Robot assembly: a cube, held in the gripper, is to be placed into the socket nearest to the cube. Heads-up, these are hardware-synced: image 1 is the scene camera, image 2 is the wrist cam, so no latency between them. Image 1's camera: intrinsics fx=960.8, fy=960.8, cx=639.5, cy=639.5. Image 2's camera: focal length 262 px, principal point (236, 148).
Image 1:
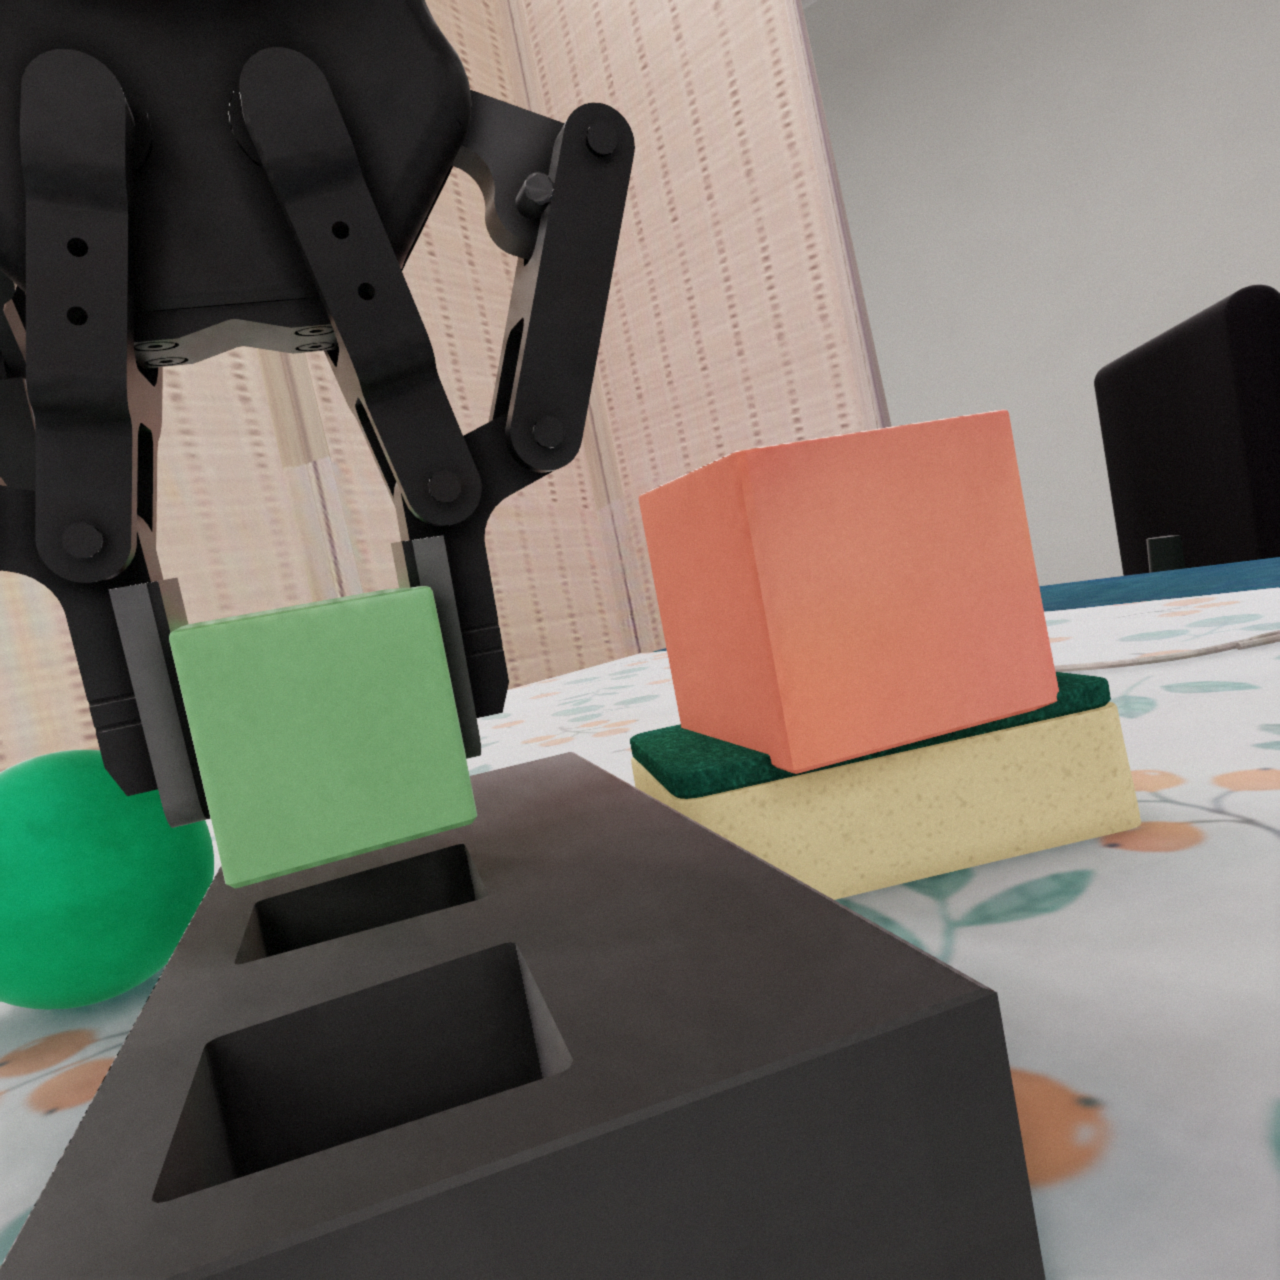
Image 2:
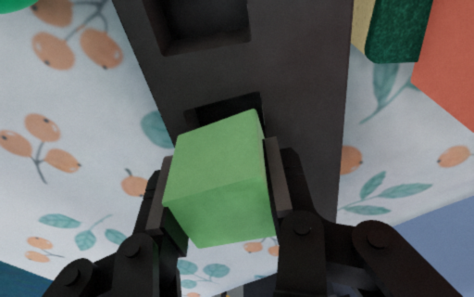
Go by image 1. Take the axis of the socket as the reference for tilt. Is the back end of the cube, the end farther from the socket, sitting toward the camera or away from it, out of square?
Toward the camera

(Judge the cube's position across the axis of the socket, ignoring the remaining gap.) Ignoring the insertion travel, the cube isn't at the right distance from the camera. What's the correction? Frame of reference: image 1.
Move it farther from the camera.

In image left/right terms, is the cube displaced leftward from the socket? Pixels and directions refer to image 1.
Yes

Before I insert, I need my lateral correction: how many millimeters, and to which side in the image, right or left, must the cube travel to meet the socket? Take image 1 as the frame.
0.7 mm, right

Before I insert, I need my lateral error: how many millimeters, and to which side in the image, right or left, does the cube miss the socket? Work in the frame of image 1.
0.7 mm, left
